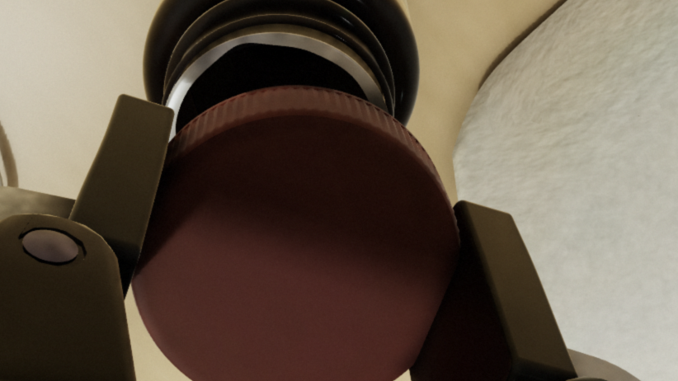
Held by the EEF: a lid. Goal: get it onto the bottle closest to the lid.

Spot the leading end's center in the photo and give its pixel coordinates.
[293, 234]
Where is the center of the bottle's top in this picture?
[276, 141]
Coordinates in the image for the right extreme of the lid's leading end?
[448, 239]
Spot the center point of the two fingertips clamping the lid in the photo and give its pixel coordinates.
[298, 216]
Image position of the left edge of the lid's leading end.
[136, 229]
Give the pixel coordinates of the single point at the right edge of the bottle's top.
[392, 147]
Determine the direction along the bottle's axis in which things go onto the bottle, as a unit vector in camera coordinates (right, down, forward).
[0.01, -0.46, 0.89]
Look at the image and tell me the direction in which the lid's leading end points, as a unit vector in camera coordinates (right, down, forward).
[-0.05, -0.32, 0.95]
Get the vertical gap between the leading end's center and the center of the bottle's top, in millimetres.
23.4
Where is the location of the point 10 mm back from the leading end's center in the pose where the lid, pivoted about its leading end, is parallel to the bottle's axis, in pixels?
[292, 279]
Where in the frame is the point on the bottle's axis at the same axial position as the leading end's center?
[270, 225]
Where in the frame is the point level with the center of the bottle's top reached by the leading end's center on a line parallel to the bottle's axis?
[296, 149]
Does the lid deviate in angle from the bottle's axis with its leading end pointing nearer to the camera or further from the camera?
further
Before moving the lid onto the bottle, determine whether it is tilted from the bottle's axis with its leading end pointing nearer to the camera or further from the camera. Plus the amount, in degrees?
9° further
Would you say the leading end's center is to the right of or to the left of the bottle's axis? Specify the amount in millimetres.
3.1 mm right
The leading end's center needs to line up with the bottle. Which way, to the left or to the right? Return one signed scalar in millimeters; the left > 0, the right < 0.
3.1
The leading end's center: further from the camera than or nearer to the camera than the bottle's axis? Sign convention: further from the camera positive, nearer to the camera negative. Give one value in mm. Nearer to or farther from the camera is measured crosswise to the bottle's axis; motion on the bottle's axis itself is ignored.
1.2
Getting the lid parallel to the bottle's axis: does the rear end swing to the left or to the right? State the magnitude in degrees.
3° left
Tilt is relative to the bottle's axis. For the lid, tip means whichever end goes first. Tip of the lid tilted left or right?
Left
